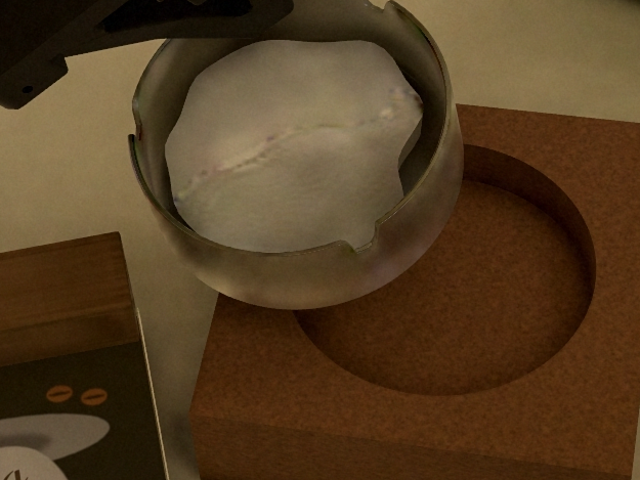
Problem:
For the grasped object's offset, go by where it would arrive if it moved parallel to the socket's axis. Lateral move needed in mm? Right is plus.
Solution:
33 mm
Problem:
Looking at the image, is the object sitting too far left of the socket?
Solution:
Yes
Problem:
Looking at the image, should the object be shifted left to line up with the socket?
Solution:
No
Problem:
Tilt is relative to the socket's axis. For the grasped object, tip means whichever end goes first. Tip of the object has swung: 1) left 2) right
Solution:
2
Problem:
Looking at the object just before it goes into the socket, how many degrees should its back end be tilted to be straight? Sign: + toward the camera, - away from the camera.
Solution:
-7.2°
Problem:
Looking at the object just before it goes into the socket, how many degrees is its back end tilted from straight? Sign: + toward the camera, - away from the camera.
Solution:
+7.2°
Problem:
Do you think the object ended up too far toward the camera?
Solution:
No
